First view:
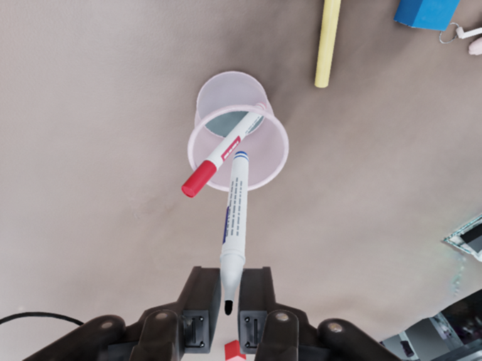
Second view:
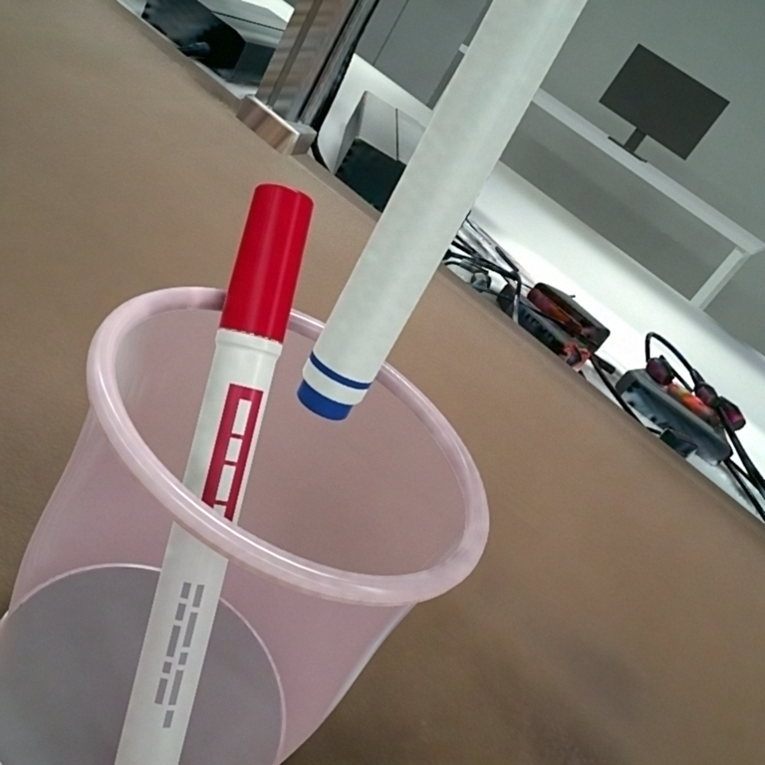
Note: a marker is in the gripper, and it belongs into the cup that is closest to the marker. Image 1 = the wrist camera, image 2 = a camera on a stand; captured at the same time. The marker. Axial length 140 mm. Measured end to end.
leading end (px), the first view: (241, 156)
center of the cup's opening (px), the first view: (239, 154)
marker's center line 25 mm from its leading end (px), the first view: (239, 174)
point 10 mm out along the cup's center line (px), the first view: (240, 160)
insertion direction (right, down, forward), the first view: [-0.10, -0.61, 0.78]
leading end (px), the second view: (321, 405)
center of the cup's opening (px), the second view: (311, 414)
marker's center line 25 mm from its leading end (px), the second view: (378, 298)
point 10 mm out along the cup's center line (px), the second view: (335, 378)
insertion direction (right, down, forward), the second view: [-0.50, 0.75, 0.43]
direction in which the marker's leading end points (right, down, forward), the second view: [-0.47, 0.83, 0.31]
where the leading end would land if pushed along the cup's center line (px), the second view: (312, 418)
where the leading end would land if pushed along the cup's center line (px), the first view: (240, 154)
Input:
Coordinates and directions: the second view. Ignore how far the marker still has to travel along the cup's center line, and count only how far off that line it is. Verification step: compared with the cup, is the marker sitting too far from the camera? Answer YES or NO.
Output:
NO
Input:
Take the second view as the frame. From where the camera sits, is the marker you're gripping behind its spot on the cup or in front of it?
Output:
In front
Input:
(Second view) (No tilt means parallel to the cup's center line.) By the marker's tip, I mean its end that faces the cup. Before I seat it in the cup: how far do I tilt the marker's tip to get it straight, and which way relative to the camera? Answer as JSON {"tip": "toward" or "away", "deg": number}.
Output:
{"tip": "away", "deg": 8}
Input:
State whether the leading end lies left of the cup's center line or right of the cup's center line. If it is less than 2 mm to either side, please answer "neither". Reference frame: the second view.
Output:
neither
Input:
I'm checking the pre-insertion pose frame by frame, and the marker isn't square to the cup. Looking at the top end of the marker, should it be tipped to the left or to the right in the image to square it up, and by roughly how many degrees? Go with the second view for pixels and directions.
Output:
To the right, about 4°
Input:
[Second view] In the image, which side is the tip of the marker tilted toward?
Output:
Right
